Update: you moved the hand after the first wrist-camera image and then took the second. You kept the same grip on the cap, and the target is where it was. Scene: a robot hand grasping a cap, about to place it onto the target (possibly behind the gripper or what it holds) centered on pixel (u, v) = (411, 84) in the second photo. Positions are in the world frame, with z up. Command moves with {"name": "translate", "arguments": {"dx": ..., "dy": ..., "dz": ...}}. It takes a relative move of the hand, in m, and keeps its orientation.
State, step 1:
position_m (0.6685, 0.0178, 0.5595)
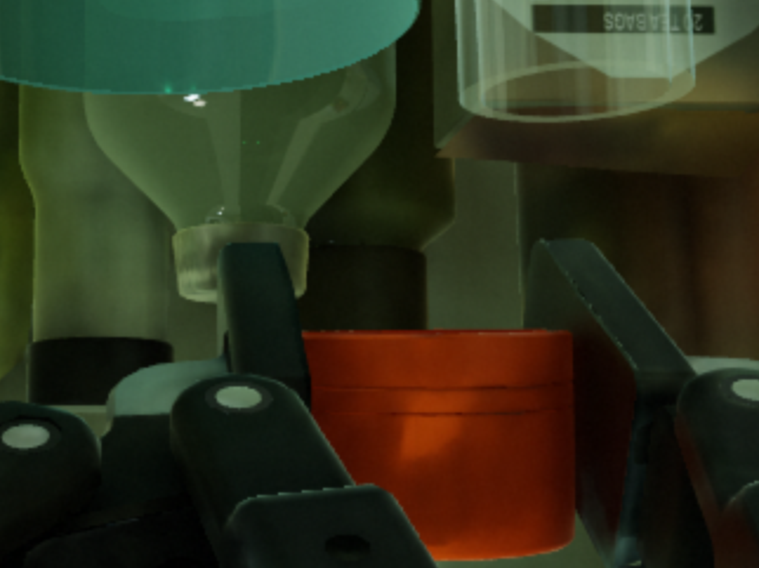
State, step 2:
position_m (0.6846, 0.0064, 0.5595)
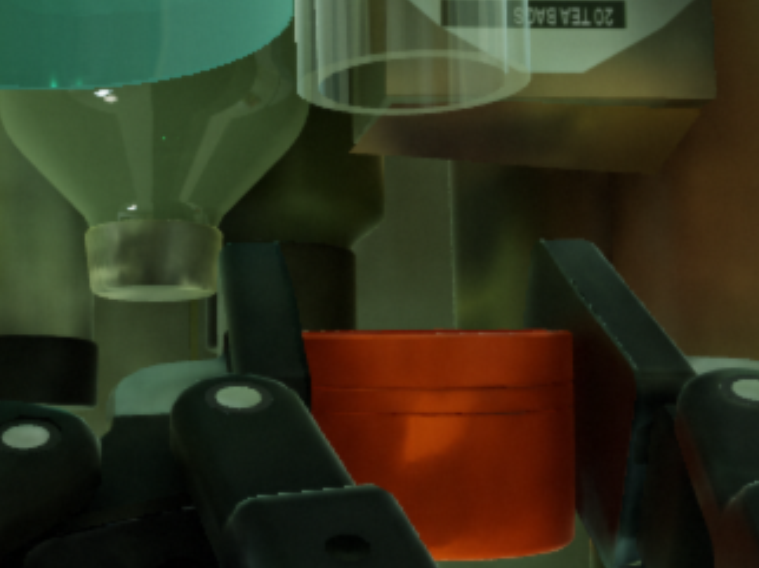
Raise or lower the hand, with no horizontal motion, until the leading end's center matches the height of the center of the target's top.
{"name": "translate", "arguments": {"dx": 0.0000, "dy": 0.0000, "dz": -0.0282}}
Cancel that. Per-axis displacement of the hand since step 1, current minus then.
(0.0161, -0.0114, 0.0000)
